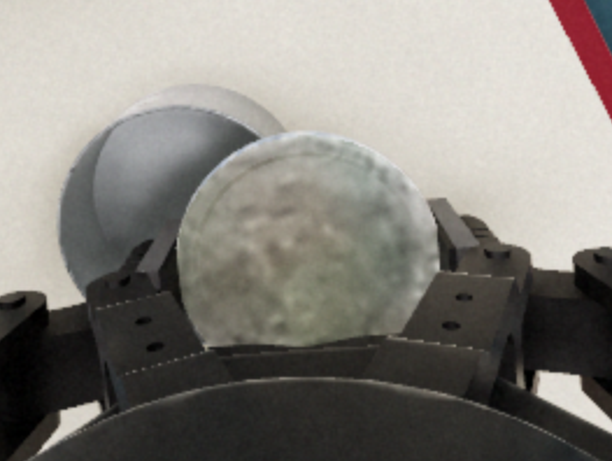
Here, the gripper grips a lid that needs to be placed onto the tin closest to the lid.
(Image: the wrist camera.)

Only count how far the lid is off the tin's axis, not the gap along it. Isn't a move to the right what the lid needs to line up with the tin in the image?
No
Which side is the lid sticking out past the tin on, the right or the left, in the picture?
right
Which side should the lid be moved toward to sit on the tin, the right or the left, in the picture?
left
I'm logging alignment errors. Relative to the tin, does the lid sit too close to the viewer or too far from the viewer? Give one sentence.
It sits too far from the viewer.
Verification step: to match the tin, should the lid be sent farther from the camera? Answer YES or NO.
NO
